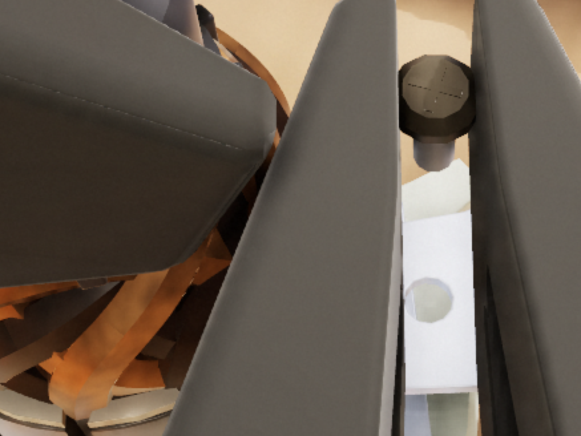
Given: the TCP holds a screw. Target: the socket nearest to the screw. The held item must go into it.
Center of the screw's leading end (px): [433, 155]
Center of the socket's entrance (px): [428, 299]
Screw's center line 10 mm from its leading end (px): [435, 87]
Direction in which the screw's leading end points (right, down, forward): [-0.02, 0.48, 0.88]
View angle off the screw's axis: 24°
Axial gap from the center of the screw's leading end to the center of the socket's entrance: 27.3 mm
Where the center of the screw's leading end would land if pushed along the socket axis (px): [423, 317]
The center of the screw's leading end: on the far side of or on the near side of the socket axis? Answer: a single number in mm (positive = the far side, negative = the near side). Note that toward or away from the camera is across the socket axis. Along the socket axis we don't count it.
-1.7
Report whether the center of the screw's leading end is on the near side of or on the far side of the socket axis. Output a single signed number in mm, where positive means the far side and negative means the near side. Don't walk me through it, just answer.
-1.7
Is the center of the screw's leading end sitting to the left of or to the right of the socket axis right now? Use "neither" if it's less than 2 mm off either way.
neither
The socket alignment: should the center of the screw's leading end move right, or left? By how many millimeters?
0.3 mm right
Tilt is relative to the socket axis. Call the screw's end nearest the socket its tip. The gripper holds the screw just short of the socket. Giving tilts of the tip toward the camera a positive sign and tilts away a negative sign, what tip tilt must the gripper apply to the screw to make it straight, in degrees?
+7°
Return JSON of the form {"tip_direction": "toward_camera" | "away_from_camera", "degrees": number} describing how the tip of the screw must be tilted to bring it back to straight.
{"tip_direction": "toward_camera", "degrees": 7}
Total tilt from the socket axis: 7°
